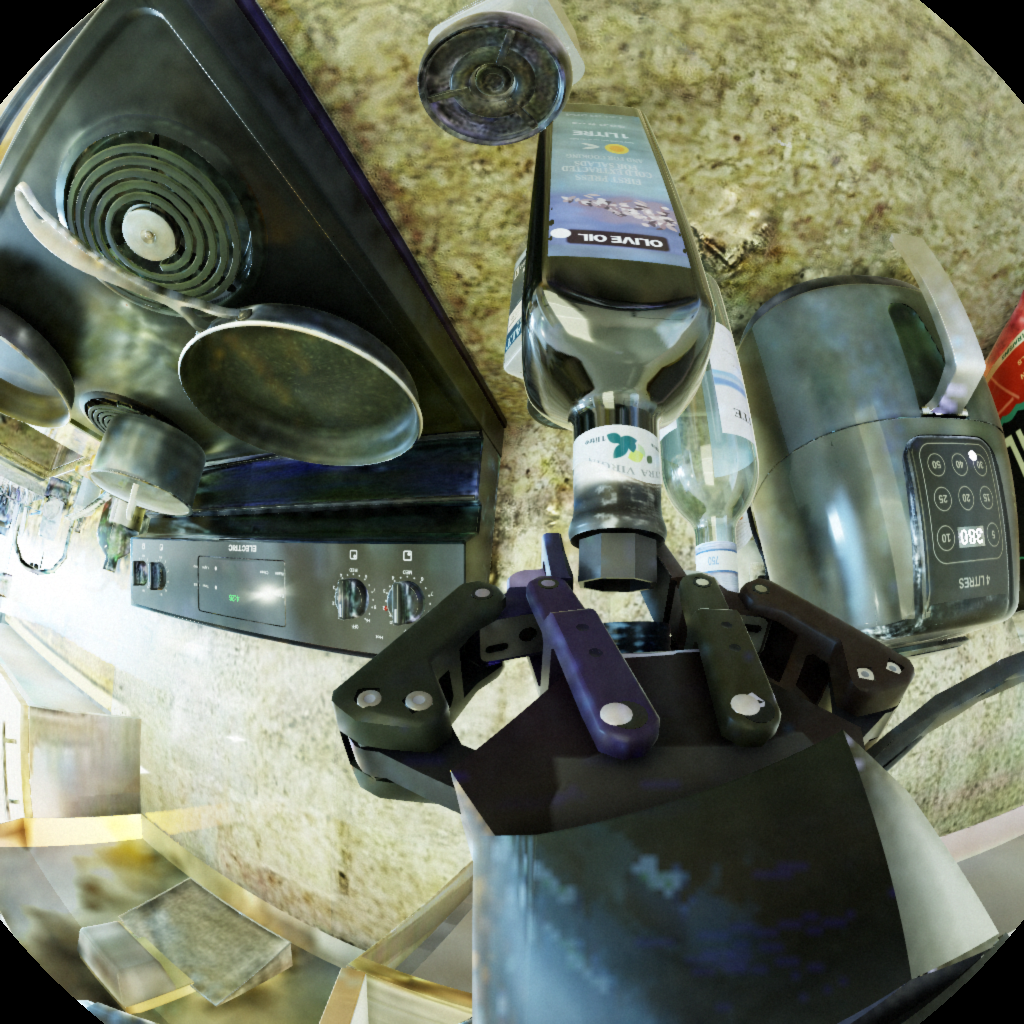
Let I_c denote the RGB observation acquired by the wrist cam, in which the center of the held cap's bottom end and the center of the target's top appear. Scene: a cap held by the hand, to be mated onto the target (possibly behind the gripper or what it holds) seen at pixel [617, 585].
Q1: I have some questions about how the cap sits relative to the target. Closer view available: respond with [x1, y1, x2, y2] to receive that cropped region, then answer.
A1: [540, 500, 710, 670]
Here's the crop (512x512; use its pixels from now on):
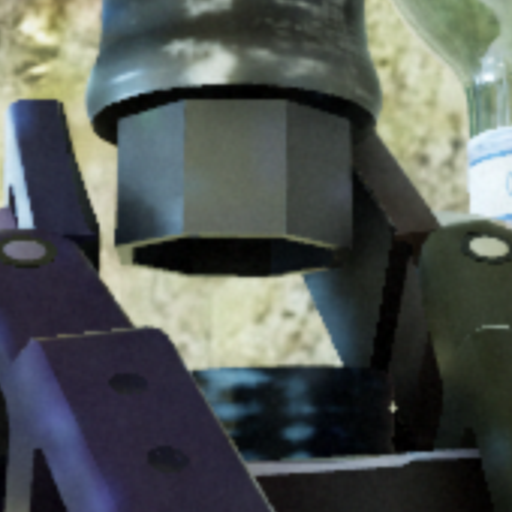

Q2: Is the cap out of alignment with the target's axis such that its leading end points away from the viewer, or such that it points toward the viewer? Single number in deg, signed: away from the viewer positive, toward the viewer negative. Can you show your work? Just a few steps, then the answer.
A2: If it were straight, the cap would be seen about 85° from end-on
It's seen about 84° from end-on
Its tail end leans 85 - 84 = 1° toward the viewer, so its leading end points away from the viewer
Final answer: 1

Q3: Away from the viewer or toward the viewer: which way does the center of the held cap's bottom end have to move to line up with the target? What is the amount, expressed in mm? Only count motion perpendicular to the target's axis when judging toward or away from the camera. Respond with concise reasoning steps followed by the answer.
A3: Leading end at [235, 385], target at [232, 257]
Gap along the axis ≈ 14.5 mm
Pushed straight on, it lands at [239, 248]
Its miss has a component of 9.5 px toward the viewer
Scale that way ≈ 1.79 px/mm
Offset = 9.5 / 1.79 = 5.3 mm
Final answer: 5.3 mm away

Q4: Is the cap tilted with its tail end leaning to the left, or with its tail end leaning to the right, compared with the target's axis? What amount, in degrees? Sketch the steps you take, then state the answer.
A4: Leading end at [235, 385]
10 mm back along its center line: [237, 482]
If it were straight, that would be at [231, 482]
The difference has a component of 5.9 px to the right
At about 9.8 px/mm, that's 5.9 / 9.8 = 0.6 mm
Its tail end leans asin(0.6 / 10) = 3° that way, so its leading end points to the left
Final answer: 3° right

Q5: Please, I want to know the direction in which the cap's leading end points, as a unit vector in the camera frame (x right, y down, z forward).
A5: [0.02, -0.93, 0.36]

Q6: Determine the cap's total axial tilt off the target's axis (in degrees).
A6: 4

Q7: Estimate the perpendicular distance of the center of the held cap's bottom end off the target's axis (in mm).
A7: 5.4
